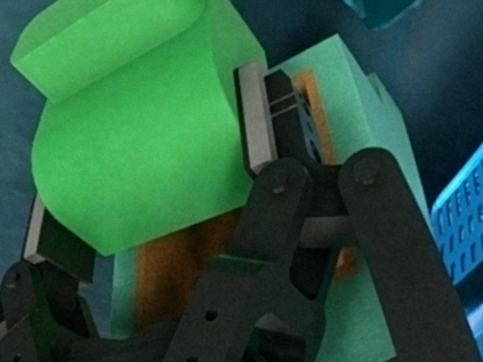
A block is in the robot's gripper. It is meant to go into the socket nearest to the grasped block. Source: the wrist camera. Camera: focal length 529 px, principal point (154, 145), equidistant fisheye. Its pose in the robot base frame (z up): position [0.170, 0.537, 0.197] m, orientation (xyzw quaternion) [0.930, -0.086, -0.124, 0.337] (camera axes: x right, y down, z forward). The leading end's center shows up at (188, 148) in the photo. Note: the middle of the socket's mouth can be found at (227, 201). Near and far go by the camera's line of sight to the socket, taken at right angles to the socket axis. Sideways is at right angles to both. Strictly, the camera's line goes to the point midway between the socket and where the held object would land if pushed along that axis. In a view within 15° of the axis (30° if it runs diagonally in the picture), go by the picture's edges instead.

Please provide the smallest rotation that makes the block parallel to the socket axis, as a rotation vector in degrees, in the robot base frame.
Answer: [5, 2, 4]

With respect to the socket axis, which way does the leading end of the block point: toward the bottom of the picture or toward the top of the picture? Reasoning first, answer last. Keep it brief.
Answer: Leading end at (188, 148)
50 mm back along its center line: (89, 41)
If it were straight, that would be at (78, 57)
The difference has a component of 19.8 px toward the top of the picture
At about 3.61 px/mm, that's 19.8 / 3.61 = 5.5 mm
Its tail end leans asin(5.5 / 50) = 6° that way, so its leading end points toward the bottom of the picture
Answer: down

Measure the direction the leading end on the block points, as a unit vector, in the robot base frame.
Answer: [0.36, -0.93, -0.12]

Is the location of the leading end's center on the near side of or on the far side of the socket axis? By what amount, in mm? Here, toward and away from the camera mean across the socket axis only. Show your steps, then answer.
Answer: Leading end at (188, 148), socket at (227, 201)
Gap along the axis ≈ 12.2 mm
Pushed straight in, it lands at (210, 166)
Its miss has a component of 35.0 px to the far side
Scale that way ≈ 2.08 px/mm
Offset = 35.0 / 2.08 = 16.8 mm
Answer: far side, 16.8 mm

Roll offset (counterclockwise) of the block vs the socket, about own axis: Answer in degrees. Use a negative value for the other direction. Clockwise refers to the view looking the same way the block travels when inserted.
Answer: 1

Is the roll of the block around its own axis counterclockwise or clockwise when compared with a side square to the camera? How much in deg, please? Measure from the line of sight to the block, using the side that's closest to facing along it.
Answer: clockwise, 29°

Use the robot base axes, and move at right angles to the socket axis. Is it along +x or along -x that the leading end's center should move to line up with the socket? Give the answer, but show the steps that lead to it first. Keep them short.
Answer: Move toward the bottom of the picture ≈ 5.5 mm, along [-0.66, -0.45, 0.60]
Move to the far side ≈ -16.8 mm, along [-0.62, -0.10, -0.77]
x: 5.5 × -0.66 + -16.8 × -0.62 = 6.8 mm
Answer: +x
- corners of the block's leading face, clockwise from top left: (123, 121), (264, 50), (286, 188), (103, 256)
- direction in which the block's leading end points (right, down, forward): [0.58, 0.60, 0.55]
